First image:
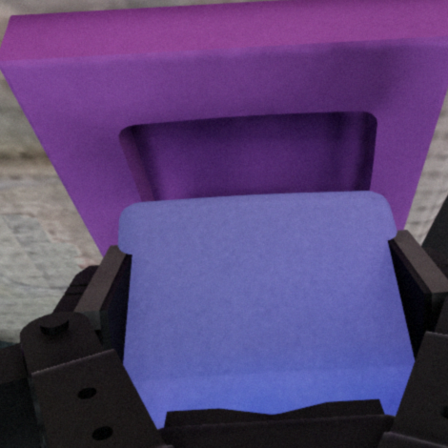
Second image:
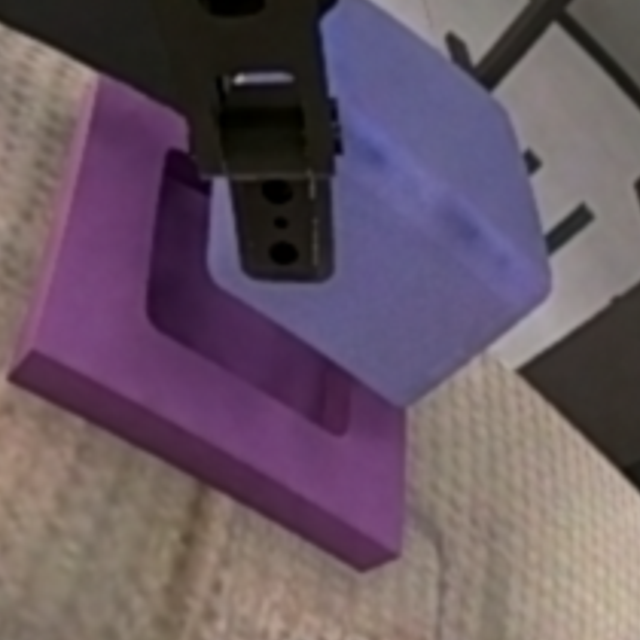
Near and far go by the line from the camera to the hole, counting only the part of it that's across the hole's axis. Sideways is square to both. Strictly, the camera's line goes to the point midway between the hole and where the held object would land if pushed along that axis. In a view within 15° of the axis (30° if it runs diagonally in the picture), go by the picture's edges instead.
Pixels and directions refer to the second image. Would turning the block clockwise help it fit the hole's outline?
No.

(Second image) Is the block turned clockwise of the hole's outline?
Yes.

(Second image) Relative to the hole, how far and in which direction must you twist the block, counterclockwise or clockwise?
Twist it 2.0° counterclockwise.

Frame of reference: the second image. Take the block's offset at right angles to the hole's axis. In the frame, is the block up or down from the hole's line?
It's down from the line in the frame.

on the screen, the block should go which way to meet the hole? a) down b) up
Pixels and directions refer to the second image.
b

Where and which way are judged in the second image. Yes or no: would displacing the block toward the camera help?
Yes

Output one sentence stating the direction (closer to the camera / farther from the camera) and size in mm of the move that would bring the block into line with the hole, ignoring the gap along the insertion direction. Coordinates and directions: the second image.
Move it 2 mm closer to the camera.

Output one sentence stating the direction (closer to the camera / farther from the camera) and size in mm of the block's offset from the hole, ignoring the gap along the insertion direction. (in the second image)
The block is 2 mm farther from the camera.
